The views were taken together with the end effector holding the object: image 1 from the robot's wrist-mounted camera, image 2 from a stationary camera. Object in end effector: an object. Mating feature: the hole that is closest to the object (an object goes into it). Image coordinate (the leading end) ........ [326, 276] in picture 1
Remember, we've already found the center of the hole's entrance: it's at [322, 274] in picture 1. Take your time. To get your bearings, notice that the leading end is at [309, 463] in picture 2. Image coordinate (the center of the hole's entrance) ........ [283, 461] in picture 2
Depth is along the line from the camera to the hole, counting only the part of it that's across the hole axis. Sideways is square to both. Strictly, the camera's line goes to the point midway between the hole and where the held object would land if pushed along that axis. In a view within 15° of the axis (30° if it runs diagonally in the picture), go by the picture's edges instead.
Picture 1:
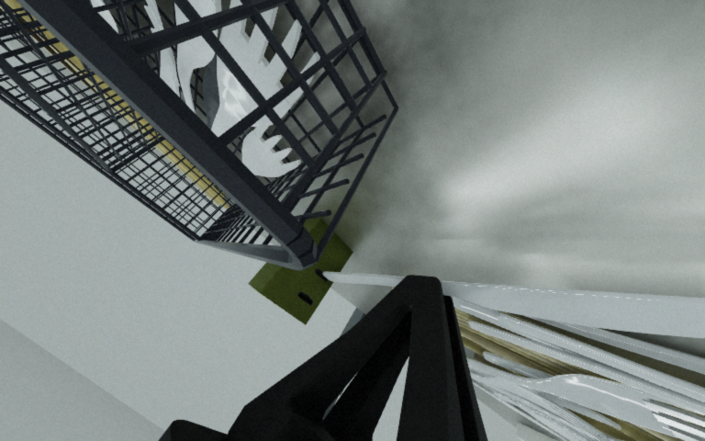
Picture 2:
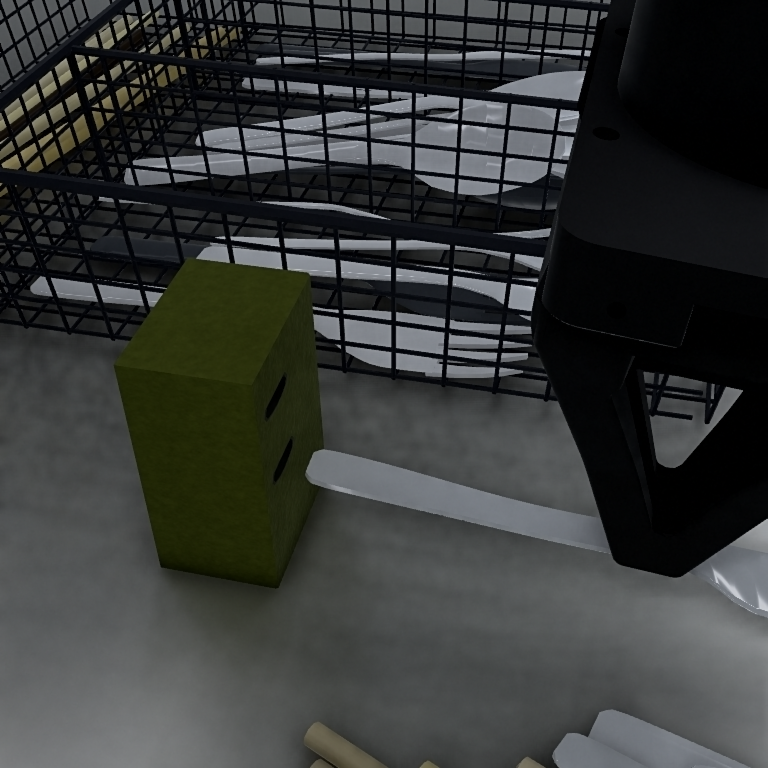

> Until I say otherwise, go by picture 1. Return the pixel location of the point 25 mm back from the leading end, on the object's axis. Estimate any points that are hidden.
[350, 279]
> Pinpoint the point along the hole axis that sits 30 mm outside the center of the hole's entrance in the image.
[347, 282]
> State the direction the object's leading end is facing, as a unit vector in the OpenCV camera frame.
[-0.68, 0.12, 0.72]
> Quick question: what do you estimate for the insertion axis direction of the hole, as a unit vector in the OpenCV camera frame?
[-0.62, 0.05, 0.78]
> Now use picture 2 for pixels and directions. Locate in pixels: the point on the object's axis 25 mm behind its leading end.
[418, 490]
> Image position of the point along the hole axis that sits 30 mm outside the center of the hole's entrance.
[414, 482]
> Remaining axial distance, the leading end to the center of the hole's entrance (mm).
6 mm
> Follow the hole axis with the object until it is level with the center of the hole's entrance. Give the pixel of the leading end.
[283, 459]
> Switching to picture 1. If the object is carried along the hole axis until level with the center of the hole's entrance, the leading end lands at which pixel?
[321, 274]
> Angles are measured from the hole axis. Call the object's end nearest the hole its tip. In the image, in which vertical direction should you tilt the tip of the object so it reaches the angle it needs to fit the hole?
Up
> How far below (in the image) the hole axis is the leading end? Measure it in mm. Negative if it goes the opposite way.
0
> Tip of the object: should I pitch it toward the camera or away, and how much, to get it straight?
Away, 3°
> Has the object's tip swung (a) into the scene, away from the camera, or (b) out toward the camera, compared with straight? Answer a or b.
b
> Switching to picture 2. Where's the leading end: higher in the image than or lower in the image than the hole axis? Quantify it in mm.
0 mm
